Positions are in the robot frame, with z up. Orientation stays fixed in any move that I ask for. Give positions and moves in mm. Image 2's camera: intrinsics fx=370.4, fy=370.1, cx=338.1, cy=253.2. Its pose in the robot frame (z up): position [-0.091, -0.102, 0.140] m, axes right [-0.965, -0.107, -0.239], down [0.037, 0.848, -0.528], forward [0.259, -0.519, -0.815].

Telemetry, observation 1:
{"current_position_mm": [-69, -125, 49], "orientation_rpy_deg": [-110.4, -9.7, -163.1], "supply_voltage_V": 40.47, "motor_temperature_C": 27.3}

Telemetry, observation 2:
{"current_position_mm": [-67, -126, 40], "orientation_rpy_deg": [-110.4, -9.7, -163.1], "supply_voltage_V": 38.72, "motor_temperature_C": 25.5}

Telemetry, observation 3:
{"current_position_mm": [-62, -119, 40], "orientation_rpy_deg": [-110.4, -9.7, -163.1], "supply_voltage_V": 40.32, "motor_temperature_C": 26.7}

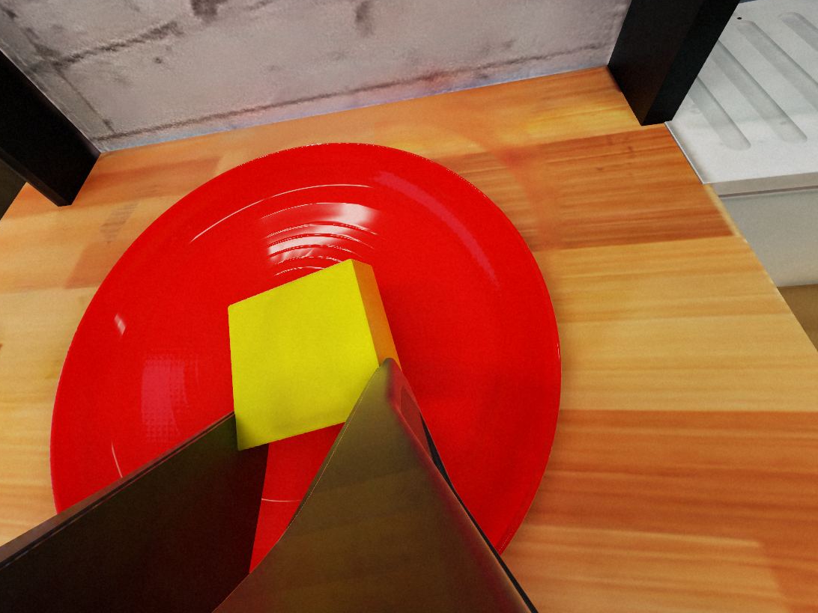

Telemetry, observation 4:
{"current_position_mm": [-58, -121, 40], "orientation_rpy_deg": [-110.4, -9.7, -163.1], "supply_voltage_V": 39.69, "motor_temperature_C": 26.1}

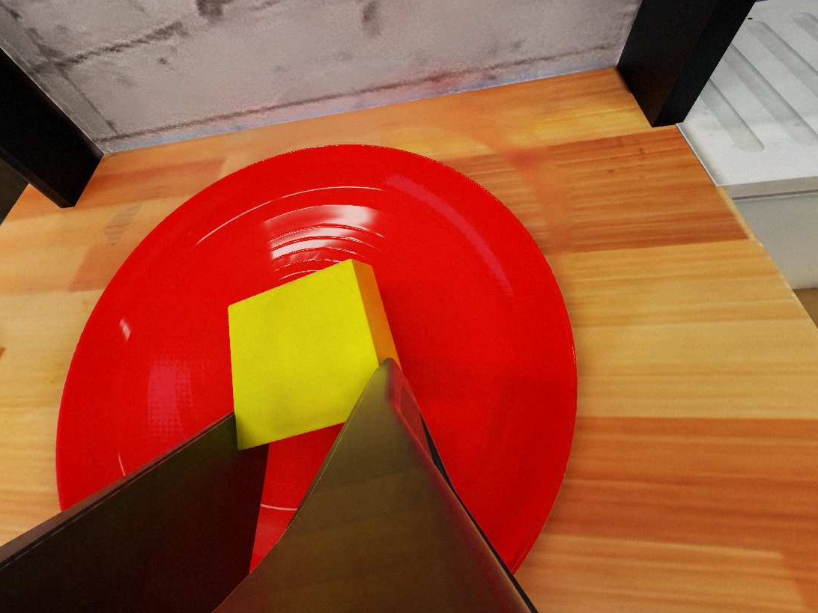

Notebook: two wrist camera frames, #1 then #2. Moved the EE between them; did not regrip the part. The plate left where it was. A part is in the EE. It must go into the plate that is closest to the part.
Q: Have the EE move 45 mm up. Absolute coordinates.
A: [-58, -121, 85]

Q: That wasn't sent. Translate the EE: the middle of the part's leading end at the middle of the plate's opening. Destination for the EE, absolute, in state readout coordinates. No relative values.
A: [-40, -129, 35]
